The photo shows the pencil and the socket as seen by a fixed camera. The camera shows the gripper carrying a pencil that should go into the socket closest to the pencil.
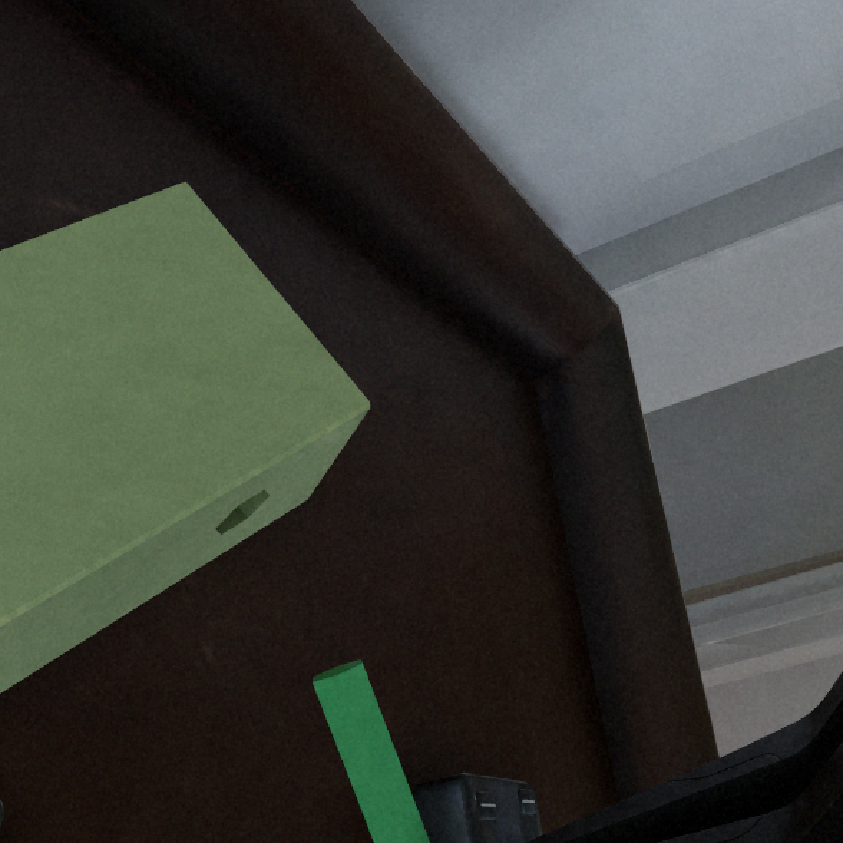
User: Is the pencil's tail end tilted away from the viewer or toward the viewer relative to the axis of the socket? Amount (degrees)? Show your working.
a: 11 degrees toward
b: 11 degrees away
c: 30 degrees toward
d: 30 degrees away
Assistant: If it were straight, the pencil would be seen about 86° from end-on
It's seen about 97° from end-on
Its tail end leans 97 - 86 = 11° away from the viewer, so its leading end points toward the viewer
=> b

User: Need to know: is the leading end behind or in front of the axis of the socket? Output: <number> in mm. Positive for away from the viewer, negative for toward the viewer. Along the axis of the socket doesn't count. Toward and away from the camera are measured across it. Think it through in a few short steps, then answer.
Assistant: Leading end at [336, 669], socket at [242, 512]
Gap along the axis ≈ 20.8 mm
Pushed straight in, it lands at [231, 545]
Its miss has a component of 19.4 px away from the viewer
Scale that way ≈ 1.69 px/mm
Offset = 19.4 / 1.69 = 11.5 mm
=> 11.5

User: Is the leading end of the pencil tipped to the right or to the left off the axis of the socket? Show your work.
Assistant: Leading end at [336, 669]
20 mm back along its center line: [390, 810]
If it were straight, that would be at [436, 788]
The difference has a component of 50.9 px to the left
At about 7.73 px/mm, that's 50.9 / 7.73 = 6.6 mm
Its tail end leans asin(6.6 / 20) = 19° that way, so its leading end points to the right
=> Right

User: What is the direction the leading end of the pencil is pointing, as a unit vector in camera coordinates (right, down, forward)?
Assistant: [-0.32, -0.93, -0.18]

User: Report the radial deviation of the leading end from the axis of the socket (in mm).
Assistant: 12.1
